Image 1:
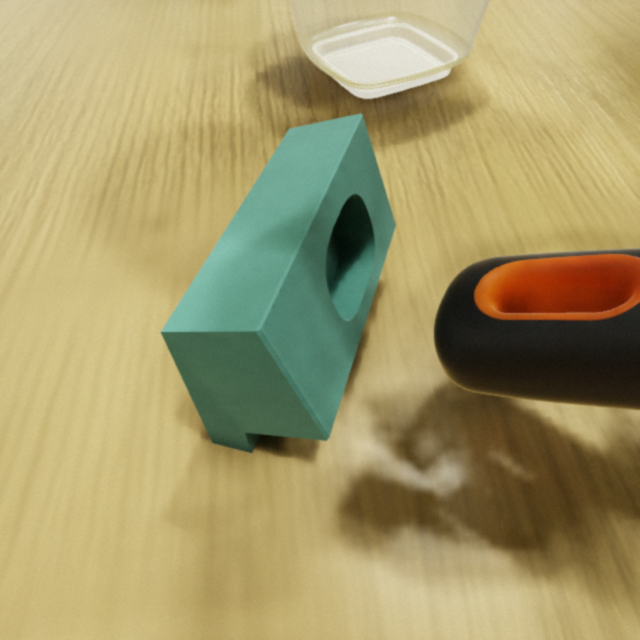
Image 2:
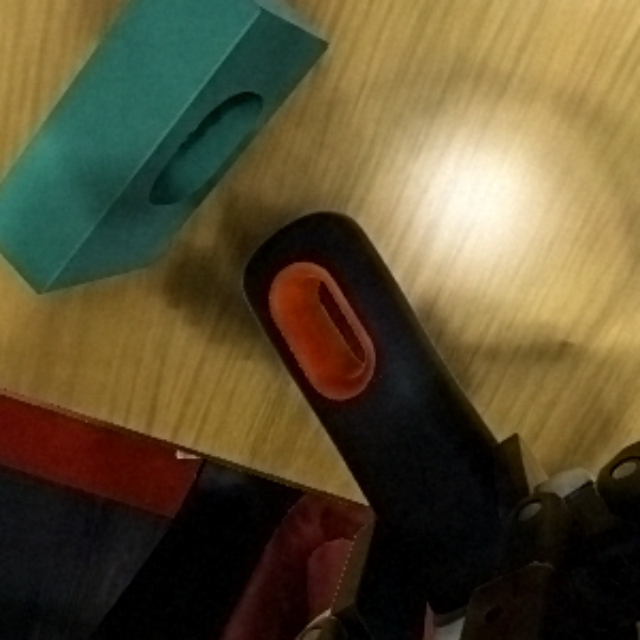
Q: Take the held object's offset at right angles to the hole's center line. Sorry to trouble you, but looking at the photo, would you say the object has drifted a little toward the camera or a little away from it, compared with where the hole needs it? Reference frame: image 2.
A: away

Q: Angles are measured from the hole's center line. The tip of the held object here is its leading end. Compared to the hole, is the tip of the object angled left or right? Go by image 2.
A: Right.
